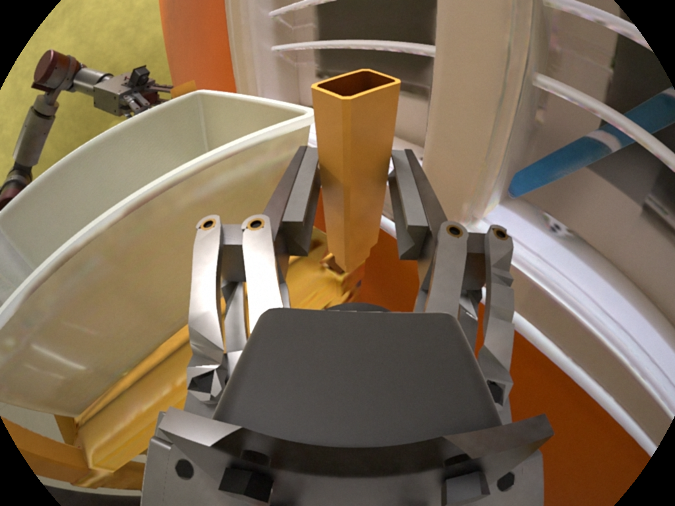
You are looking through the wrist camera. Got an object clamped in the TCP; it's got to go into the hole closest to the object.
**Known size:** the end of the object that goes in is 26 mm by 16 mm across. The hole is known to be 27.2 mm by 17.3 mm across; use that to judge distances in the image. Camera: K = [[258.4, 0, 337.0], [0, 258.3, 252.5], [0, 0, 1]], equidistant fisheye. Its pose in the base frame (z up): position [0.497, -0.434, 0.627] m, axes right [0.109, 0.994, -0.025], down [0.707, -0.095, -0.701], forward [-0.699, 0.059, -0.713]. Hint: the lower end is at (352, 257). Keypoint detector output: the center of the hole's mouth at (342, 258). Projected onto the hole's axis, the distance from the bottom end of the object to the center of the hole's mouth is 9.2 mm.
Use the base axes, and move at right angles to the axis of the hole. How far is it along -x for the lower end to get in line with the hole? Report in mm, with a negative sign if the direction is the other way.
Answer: 9.0

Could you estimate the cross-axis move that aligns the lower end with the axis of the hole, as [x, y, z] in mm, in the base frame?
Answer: [-9.0, -7.4, 0.0]

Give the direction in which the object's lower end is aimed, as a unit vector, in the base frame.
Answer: [-0.23, 0.03, -0.97]

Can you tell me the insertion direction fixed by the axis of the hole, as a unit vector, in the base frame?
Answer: [0.00, 0.00, -1.00]

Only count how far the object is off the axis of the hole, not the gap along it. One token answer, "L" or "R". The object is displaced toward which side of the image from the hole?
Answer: R

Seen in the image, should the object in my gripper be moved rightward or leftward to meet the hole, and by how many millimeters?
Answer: Leftward, 8.6 mm

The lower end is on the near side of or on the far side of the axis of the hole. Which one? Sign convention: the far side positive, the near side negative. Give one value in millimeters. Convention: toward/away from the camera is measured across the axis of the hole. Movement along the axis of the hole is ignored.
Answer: -7.9

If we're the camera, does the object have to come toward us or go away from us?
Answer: away from us

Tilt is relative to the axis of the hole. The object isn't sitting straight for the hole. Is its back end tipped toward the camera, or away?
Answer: Toward

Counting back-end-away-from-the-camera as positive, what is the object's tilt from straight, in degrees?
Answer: -13 degrees
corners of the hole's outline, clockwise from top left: (324, 262), (345, 245), (360, 254), (338, 272)
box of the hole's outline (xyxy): [324, 245, 360, 272]
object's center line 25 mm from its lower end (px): (353, 240)
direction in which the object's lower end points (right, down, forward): [0.03, 0.52, 0.85]
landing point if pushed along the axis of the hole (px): (352, 265)
